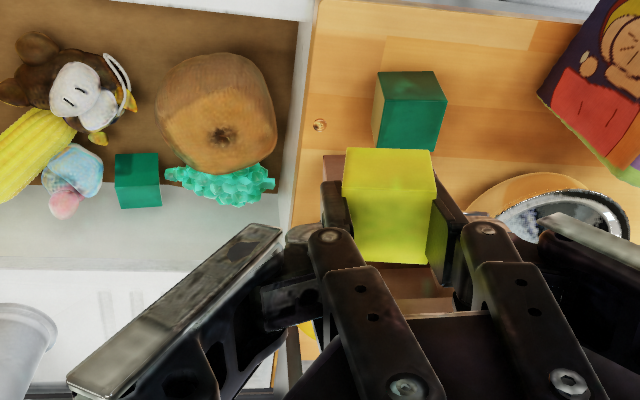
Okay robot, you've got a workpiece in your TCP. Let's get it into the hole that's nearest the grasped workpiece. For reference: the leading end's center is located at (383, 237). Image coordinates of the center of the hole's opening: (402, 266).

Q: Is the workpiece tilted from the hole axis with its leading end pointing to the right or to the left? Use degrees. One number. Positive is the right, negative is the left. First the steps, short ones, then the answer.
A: Leading end at (383, 237)
20 mm back along its center line: (386, 191)
If it were straight, that would be at (388, 192)
The difference has a component of 1.5 px to the left
At about 2.92 px/mm, that's 1.5 / 2.92 = 0.5 mm
Its rear end leans asin(0.5 / 20) = 1° that way, so its leading end points to the right
Final answer: 1
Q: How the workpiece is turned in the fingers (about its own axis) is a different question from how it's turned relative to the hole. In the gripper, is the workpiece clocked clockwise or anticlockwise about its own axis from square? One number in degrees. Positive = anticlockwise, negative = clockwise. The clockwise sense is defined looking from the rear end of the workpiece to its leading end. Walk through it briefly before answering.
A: Across its leading end, its midline runs from (343, 235) to (424, 239)
Square in the fingers, that would run from (343, 239) to (423, 235)
So it's rolled about 9° clockwise
Final answer: -9
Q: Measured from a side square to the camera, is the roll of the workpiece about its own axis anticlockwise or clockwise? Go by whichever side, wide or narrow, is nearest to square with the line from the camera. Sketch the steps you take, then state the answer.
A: Across its leading end, its midline runs from (343, 235) to (424, 239)
Square to the camera, that would run from (343, 234) to (424, 240)
So it's rolled about 2° anticlockwise
Final answer: Anticlockwise
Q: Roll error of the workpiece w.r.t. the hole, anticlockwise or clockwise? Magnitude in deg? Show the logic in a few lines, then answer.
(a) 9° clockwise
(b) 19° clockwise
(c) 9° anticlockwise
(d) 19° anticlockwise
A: Across its leading end, its midline runs from (343, 235) to (424, 239)
Matched to the hole, that would run from (343, 239) to (423, 235)
So it's rolled about 9° clockwise
Final answer: a
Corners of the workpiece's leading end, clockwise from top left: (345, 213), (421, 217), (427, 265), (340, 260)
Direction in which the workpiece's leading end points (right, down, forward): [0.02, 0.84, 0.54]
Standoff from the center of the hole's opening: 13.2 mm
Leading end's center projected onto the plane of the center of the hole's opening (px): (380, 264)
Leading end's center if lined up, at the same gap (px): (405, 239)
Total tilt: 2°
